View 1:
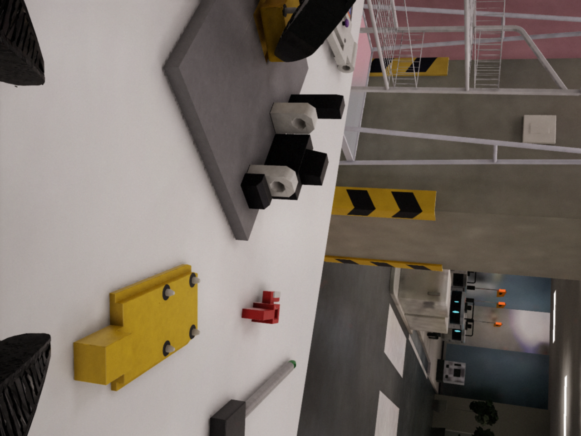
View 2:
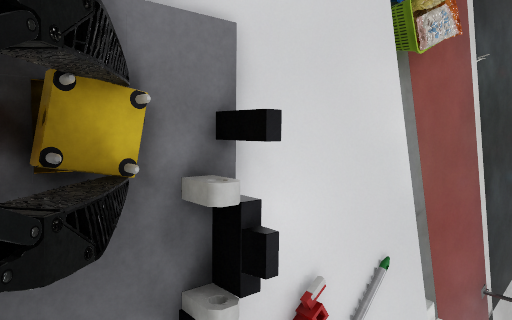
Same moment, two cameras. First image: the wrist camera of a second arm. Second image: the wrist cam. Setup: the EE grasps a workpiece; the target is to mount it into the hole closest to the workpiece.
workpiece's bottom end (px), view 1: (272, 23)
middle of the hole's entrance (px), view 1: (268, 23)
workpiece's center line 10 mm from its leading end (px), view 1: (283, 23)
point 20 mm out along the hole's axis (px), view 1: (290, 22)
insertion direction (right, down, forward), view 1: [-0.95, -0.06, 0.30]
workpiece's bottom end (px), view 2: (86, 126)
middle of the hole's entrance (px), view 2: (83, 127)
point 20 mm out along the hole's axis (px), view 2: (95, 127)
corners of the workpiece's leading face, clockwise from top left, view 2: (45, 71), (134, 95), (121, 174), (29, 163)
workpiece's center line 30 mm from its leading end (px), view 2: (106, 126)
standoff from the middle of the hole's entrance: 3 mm
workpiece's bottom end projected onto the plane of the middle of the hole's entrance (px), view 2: (84, 126)
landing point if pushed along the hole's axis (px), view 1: (268, 24)
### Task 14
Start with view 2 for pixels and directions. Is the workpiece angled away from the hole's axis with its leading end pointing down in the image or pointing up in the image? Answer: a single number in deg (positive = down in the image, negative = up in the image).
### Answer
0
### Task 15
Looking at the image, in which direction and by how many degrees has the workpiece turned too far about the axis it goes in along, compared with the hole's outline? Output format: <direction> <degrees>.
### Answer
clockwise 11
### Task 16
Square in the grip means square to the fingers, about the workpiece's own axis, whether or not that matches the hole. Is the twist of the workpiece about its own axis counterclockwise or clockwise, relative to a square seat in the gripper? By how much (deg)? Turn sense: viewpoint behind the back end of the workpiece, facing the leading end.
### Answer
clockwise, 9 degrees
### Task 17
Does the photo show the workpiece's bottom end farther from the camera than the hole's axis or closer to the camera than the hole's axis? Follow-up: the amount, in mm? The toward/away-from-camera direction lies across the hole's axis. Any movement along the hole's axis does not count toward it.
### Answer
farther, 1 mm
